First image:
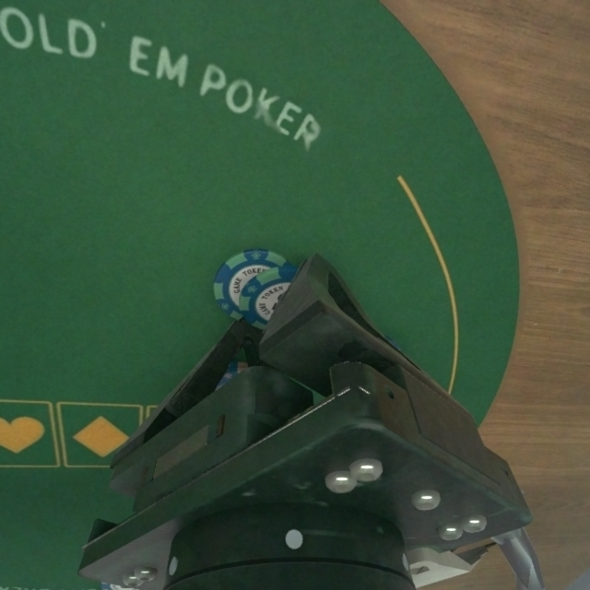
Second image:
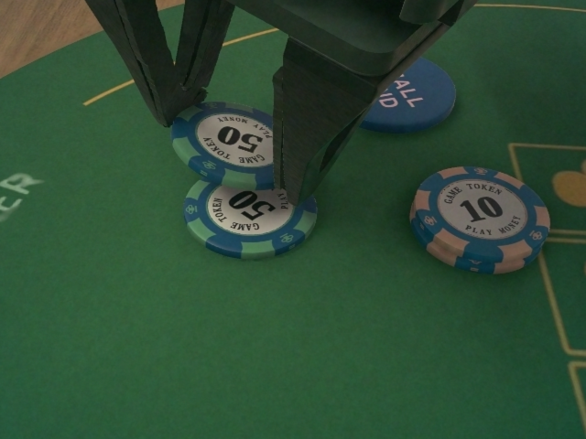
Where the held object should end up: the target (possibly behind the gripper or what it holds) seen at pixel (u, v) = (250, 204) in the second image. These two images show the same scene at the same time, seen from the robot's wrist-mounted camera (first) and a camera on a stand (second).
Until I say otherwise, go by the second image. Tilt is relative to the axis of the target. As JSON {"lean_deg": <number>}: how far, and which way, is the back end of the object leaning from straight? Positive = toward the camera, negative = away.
{"lean_deg": -2.3}
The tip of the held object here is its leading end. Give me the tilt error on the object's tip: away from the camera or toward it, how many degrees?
Toward the camera, 2.3°
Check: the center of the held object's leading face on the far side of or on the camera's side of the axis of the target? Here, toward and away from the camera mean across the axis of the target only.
far side
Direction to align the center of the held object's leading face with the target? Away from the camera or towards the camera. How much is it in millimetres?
11 mm towards
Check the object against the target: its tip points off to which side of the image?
Left
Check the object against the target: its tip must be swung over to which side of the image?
Right
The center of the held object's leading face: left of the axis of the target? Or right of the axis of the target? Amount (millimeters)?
4 mm left
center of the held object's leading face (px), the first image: [284, 298]
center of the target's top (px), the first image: [256, 289]
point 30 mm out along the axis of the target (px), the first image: [261, 328]
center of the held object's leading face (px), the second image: [237, 148]
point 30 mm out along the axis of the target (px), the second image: [250, 122]
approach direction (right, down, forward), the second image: [-0.04, 0.73, 0.68]
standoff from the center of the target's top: 13 mm
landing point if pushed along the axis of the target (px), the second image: [237, 180]
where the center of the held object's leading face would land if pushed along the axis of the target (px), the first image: [280, 283]
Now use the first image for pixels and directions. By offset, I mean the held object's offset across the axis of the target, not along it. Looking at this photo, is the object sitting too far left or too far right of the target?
It's sitting too far right.
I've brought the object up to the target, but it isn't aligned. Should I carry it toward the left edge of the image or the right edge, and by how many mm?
The left edge, 11 mm
